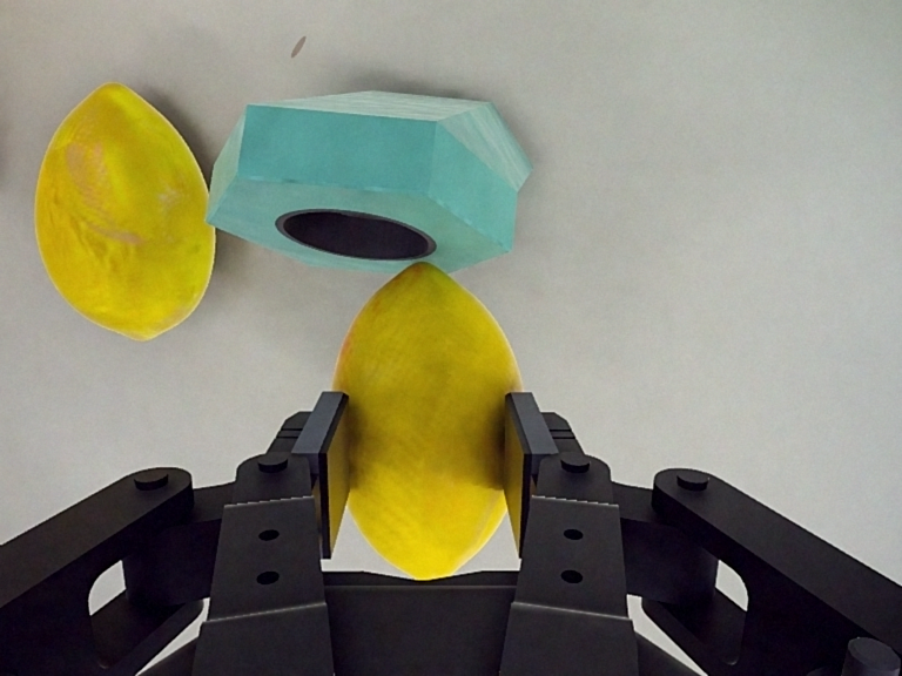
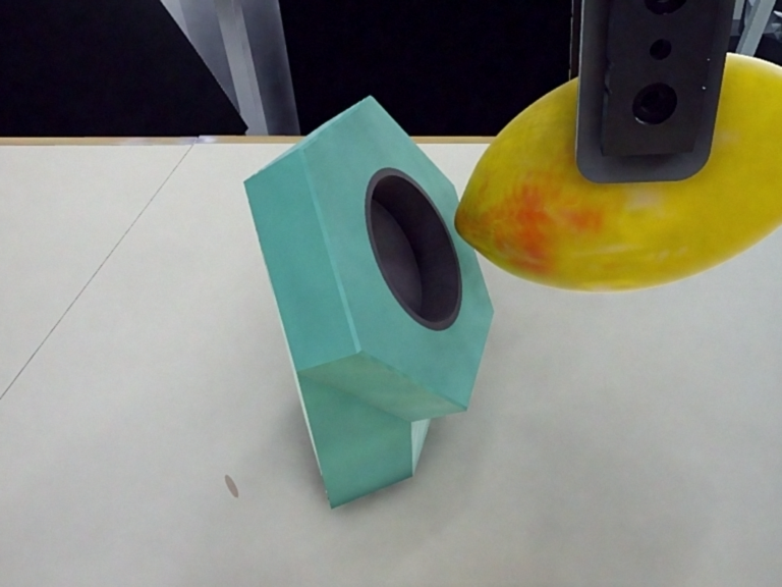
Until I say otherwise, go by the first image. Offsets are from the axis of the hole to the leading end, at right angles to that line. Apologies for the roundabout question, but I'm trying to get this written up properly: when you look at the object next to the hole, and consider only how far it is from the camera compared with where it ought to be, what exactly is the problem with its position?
It's too far from the camera

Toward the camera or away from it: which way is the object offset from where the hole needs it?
Away

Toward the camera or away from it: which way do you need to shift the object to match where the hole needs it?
Toward

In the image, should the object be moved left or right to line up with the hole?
Left

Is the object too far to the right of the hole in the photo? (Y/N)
Y

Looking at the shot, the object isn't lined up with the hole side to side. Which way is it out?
Right

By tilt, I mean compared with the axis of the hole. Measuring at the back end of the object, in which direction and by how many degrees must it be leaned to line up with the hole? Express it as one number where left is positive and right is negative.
+9°

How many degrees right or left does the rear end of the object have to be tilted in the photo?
9° left.

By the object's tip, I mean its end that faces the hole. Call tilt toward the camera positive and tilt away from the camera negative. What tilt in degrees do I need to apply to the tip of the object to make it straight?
-9°

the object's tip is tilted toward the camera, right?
yes

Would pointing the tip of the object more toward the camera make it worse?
Yes
